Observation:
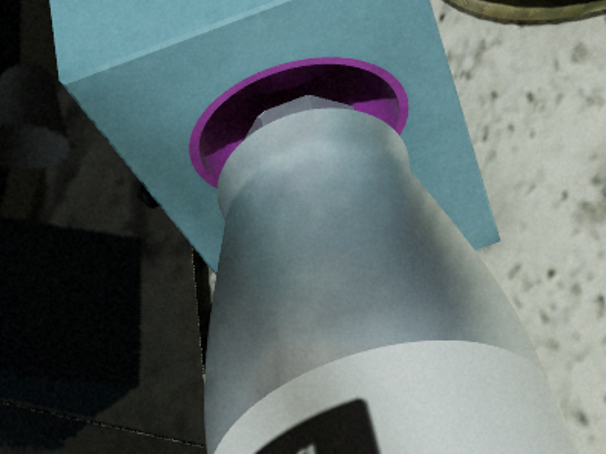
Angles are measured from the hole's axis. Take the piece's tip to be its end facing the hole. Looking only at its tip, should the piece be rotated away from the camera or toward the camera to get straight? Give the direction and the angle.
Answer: Toward the camera, 10.1°

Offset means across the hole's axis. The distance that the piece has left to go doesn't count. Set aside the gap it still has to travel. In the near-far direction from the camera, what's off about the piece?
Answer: It's too near the camera.

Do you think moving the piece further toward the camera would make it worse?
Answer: Yes
